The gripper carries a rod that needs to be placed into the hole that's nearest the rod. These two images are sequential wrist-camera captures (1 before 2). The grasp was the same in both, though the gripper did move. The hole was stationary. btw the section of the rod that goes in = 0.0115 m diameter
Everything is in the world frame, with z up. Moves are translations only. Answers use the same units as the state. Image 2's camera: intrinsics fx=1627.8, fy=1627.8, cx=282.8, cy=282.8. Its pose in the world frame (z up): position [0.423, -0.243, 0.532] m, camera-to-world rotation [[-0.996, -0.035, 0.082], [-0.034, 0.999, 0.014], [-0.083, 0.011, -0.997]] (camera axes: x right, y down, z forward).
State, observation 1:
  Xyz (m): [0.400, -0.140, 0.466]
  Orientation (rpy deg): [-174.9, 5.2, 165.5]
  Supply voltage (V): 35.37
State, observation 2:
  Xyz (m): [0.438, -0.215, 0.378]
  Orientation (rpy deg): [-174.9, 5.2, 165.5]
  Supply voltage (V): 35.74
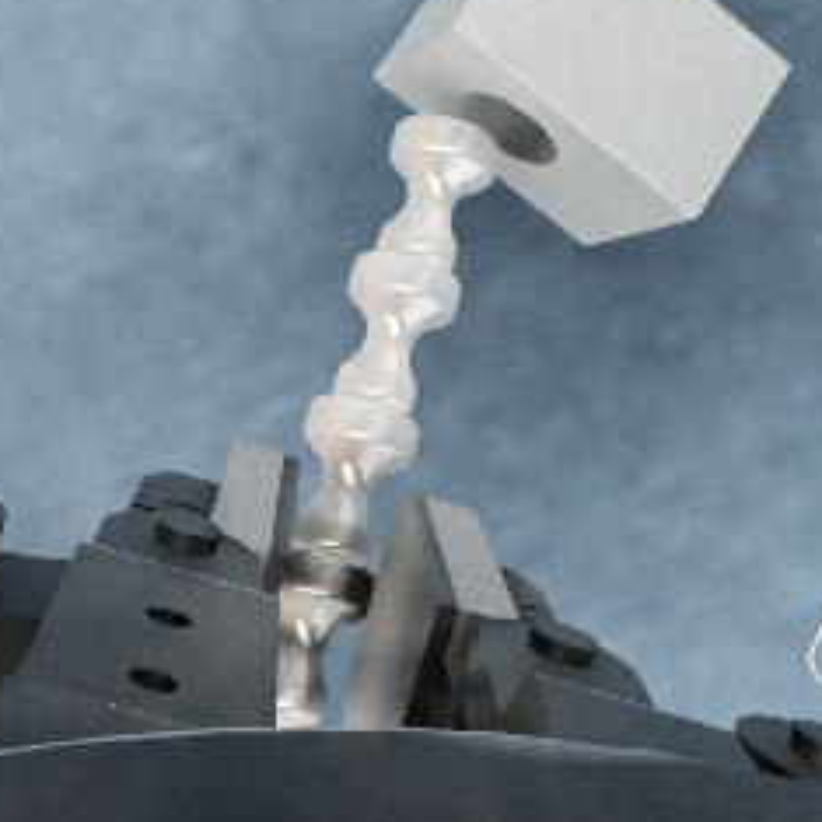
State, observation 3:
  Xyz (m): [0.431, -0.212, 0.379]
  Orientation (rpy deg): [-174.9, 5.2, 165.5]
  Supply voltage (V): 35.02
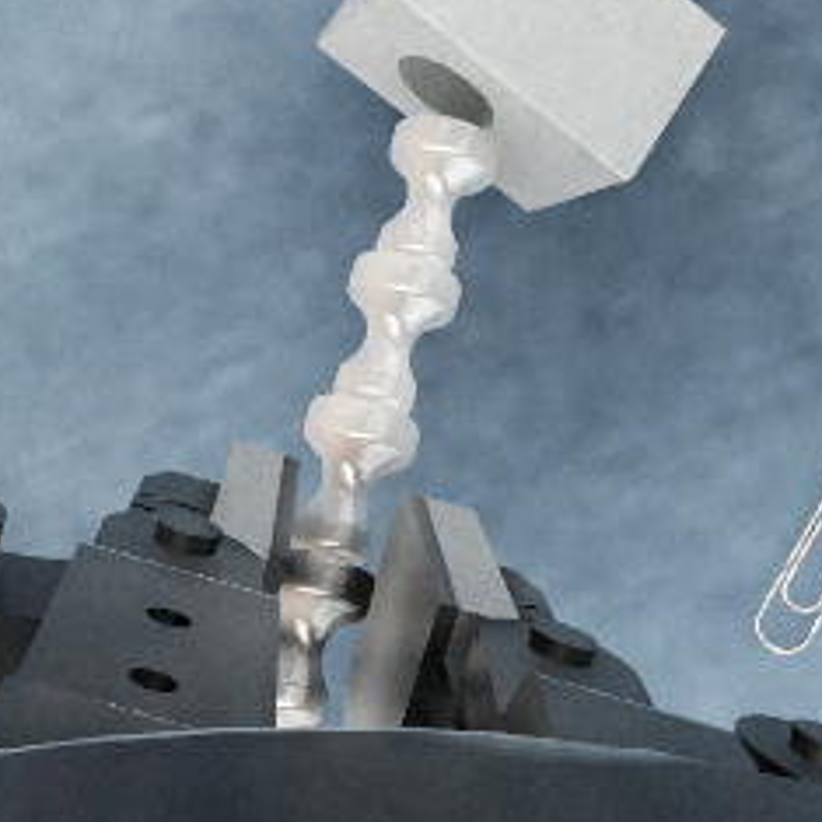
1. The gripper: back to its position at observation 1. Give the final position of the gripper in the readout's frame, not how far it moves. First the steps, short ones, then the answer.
Now at [0.431, -0.212, 0.379]
Move by [-0.031, 0.072, 0.087]
x: 0.431 - 0.031 = 0.400
y: -0.212 + 0.072 = -0.140
z: 0.379 + 0.087 = 0.466
Answer: [0.400, -0.140, 0.466]
